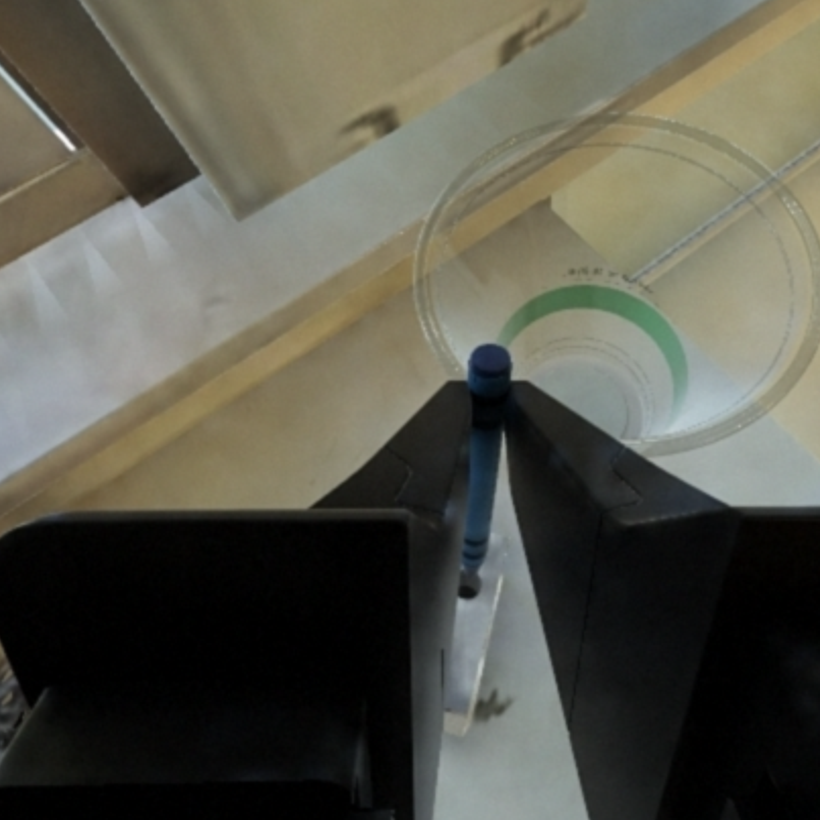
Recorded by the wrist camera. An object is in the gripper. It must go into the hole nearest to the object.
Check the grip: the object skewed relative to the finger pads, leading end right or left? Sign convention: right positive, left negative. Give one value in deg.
0
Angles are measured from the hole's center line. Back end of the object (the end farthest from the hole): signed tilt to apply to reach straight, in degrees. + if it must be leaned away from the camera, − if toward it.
-4°
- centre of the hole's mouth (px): (466, 583)
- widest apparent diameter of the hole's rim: 31 px
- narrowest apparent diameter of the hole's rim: 30 px
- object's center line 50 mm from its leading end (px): (480, 470)
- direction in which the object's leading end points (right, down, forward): [-0.03, 0.71, 0.70]
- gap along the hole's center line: 7.2 mm
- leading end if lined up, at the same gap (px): (468, 574)
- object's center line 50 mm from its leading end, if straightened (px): (483, 484)
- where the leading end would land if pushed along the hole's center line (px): (469, 581)
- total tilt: 4°
